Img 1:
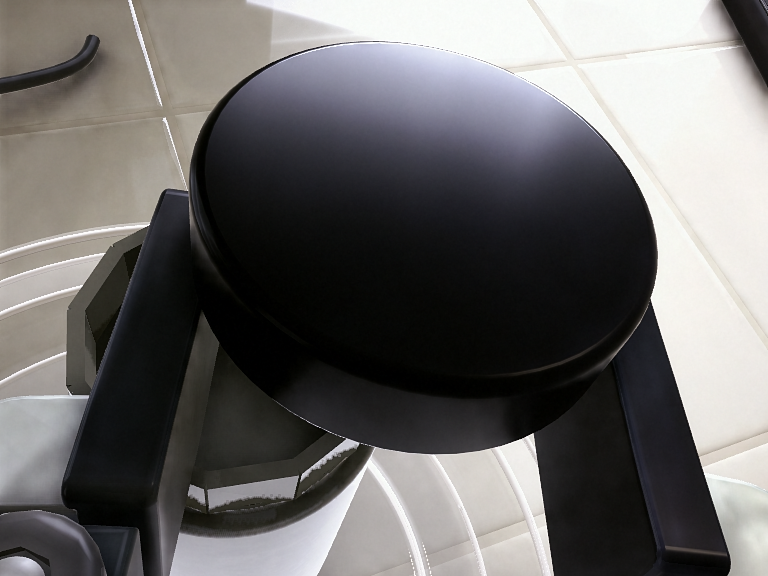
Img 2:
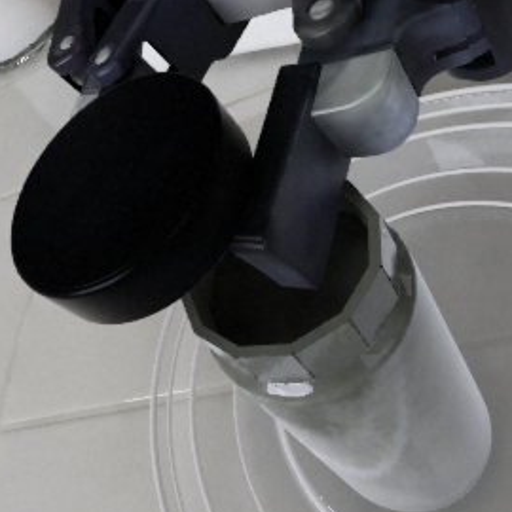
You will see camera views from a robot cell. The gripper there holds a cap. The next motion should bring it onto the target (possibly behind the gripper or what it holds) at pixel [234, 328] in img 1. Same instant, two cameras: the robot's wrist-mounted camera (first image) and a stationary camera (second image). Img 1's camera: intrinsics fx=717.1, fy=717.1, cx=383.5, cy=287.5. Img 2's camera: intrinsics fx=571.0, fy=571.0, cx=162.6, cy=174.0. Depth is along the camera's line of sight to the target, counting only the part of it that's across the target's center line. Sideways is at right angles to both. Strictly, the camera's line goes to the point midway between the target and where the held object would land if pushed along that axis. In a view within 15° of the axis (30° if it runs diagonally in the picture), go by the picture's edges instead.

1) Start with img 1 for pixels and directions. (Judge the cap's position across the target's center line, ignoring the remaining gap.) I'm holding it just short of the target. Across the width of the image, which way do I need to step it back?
To the left.
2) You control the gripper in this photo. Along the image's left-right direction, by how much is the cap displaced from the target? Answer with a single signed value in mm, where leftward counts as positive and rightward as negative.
-18 mm
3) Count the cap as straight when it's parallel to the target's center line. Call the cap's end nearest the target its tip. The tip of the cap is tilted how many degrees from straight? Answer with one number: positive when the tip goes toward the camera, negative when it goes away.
+5°
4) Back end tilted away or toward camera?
away
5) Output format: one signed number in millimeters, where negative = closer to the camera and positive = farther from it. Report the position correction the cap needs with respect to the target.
-3
